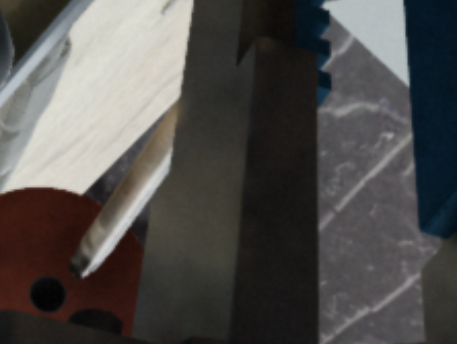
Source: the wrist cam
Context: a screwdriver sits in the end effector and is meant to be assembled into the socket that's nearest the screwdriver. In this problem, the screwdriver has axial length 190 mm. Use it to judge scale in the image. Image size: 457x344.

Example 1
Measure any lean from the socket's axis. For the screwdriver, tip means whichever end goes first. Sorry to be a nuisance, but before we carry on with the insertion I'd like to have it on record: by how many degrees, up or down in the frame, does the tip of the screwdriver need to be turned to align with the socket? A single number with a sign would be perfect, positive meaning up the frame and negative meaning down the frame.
+4°

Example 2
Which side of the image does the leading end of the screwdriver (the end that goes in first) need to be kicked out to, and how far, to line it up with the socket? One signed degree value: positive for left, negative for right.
-2°

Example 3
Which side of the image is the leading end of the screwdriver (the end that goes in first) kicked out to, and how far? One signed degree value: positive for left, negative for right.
2°

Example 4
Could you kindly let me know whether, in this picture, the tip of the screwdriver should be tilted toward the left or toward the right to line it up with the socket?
The tip should be tilted toward the right.

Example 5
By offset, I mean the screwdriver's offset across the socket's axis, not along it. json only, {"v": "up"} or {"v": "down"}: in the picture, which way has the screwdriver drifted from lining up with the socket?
{"v": "up"}

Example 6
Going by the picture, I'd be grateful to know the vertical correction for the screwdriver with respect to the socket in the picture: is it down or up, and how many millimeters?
Down, 2.9 mm

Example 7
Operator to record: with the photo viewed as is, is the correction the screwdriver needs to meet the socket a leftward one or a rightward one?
Leftward

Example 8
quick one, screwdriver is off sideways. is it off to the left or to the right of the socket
to the right
